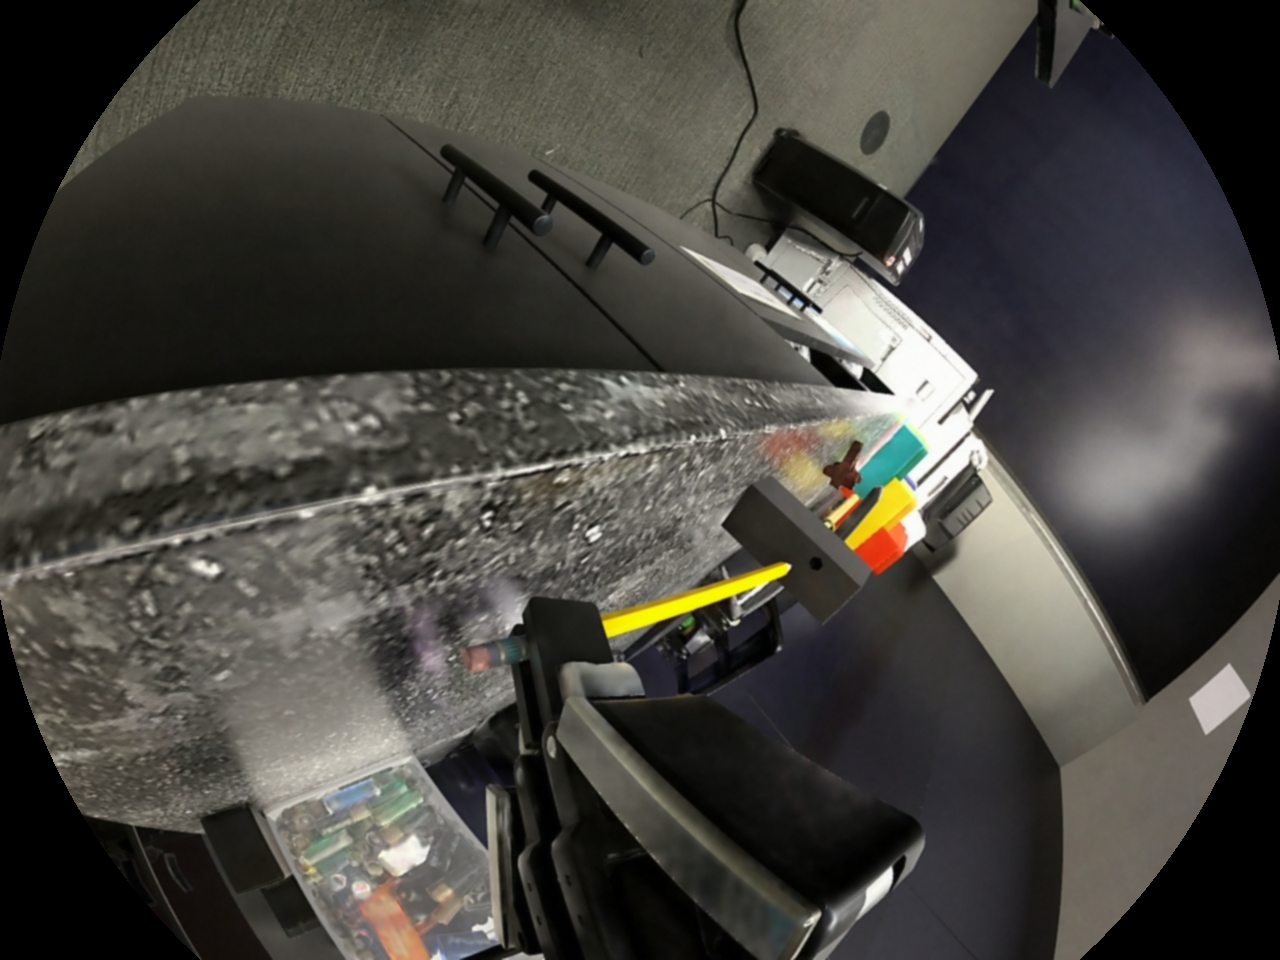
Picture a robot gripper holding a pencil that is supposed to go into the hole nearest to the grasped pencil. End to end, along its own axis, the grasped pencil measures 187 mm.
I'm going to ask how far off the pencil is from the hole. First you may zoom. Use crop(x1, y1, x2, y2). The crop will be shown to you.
crop(750, 530, 850, 630)
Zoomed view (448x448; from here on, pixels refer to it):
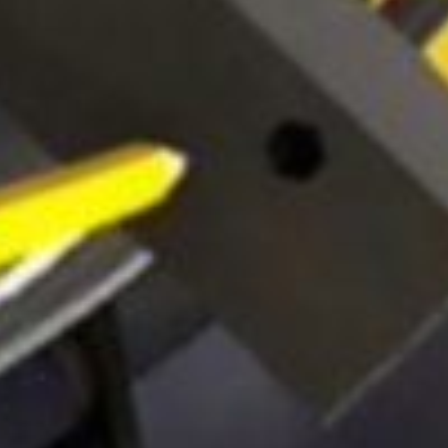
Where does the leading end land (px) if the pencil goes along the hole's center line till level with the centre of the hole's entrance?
(192, 149)
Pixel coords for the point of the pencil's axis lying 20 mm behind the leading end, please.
(110, 186)
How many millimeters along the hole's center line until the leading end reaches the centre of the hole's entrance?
4 mm
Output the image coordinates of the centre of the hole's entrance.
(295, 151)
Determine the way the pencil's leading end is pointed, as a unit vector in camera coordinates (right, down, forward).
[0.69, 0.01, 0.73]
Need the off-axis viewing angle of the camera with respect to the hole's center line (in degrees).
26.4
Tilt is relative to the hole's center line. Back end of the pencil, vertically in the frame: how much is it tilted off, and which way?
9.3°, up
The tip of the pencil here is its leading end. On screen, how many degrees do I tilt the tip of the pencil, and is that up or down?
9.3°, up
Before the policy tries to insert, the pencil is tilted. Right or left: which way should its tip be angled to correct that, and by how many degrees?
Left, 4.3 degrees
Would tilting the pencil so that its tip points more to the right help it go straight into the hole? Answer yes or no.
no
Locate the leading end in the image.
(180, 160)
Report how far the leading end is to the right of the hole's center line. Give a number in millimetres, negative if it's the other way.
-14
